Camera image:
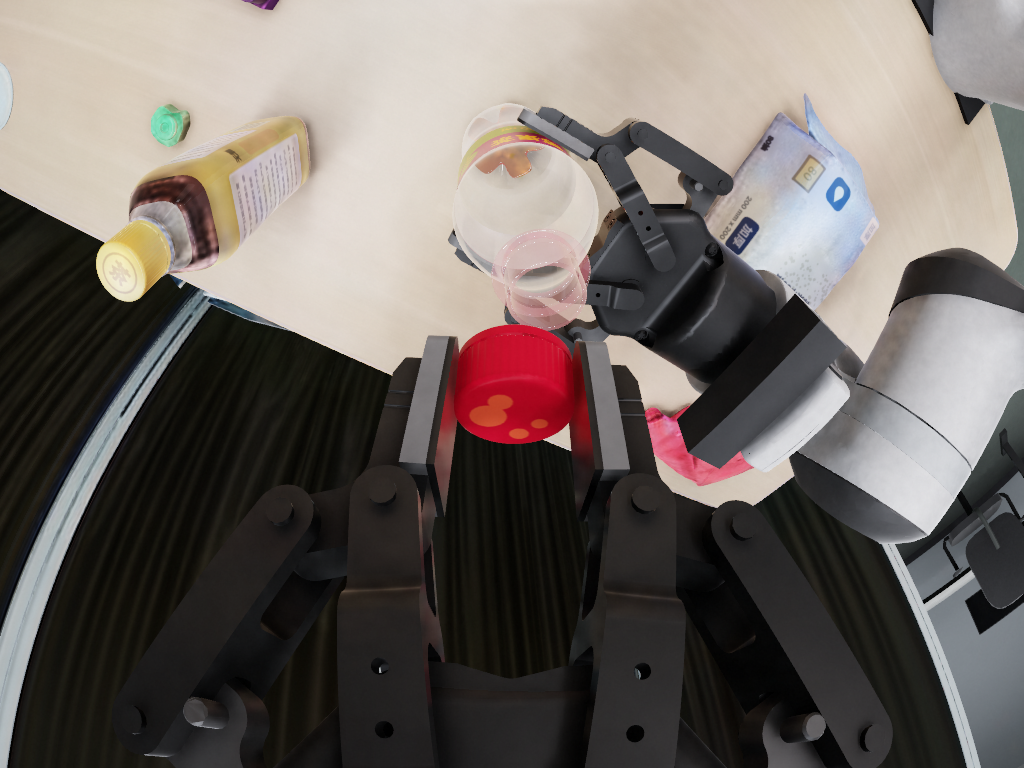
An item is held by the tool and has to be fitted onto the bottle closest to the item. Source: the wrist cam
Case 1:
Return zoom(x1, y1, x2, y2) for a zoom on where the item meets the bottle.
zoom(320, 210, 630, 520)
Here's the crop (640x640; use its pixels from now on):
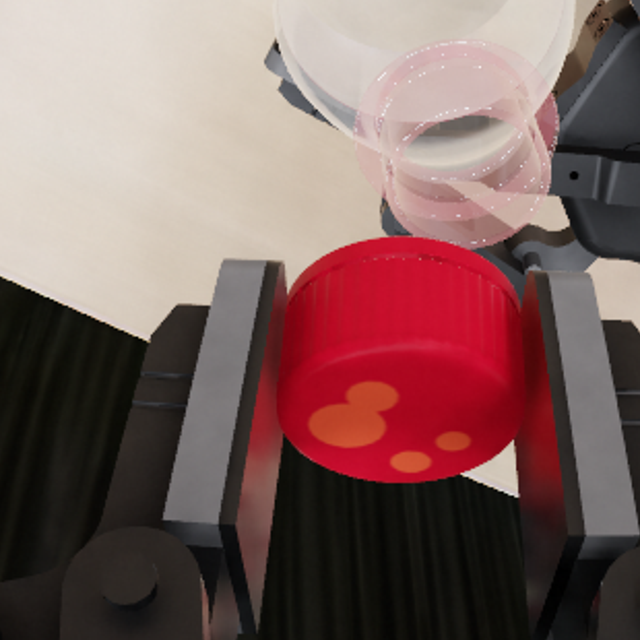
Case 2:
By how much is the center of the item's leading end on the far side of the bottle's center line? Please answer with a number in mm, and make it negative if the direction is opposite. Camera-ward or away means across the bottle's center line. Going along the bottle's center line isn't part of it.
0.4
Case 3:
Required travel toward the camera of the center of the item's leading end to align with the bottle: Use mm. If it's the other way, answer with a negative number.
0.4
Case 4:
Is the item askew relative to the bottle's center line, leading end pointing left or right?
right
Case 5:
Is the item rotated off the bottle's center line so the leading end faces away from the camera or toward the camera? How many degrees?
9° toward
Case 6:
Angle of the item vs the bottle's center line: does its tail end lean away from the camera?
yes
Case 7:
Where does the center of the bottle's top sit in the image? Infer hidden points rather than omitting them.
[469, 182]
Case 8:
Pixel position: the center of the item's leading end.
[402, 319]
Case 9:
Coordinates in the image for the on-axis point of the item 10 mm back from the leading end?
[401, 384]
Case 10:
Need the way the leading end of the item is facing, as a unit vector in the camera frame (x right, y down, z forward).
[0.01, -0.79, 0.62]
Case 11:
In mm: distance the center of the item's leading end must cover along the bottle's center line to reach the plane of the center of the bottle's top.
27.6 mm
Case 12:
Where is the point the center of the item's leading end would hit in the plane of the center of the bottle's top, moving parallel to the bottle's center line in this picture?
[385, 201]
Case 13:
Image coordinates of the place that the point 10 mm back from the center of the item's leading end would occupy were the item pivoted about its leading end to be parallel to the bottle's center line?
[409, 373]
